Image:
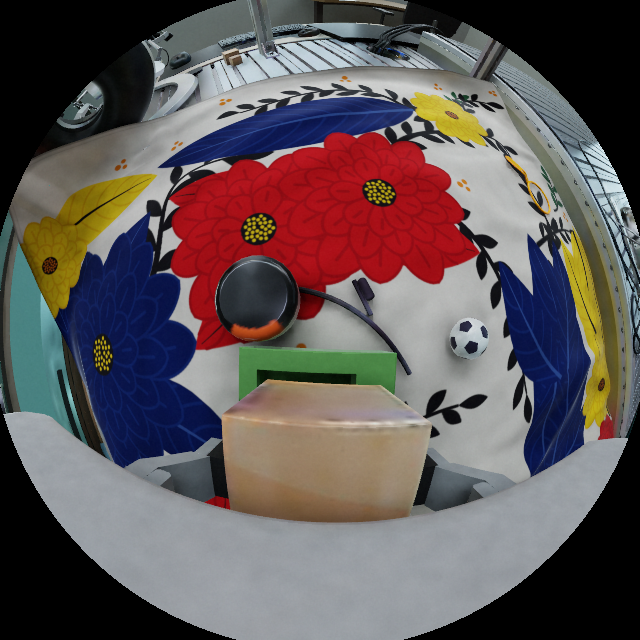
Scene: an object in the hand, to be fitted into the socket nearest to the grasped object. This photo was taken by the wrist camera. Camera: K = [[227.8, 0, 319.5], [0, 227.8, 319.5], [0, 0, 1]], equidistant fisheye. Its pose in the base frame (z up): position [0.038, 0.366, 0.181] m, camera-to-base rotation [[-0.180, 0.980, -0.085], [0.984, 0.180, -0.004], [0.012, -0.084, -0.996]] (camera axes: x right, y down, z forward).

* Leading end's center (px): [321, 436]
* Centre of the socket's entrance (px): [304, 420]
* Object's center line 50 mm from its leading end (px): [322, 494]
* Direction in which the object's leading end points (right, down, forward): [0.00, 0.08, 1.00]
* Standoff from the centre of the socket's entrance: 26.9 mm
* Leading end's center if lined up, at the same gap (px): [302, 437]
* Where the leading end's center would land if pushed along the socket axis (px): [320, 419]
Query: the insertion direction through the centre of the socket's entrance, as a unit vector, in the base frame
[0.00, 0.00, -1.00]
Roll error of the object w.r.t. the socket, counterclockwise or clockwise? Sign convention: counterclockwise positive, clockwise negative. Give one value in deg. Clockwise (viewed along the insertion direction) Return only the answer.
-1
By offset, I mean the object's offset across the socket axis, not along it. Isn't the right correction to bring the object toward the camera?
No
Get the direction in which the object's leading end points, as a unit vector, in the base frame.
[-0.01, 0.01, -1.00]
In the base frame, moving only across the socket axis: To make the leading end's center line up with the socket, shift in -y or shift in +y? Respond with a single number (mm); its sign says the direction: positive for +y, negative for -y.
-9.8
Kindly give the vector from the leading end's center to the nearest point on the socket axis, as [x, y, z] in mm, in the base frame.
[2.3, -9.8, 0.0]
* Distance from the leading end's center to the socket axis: 10.0 mm
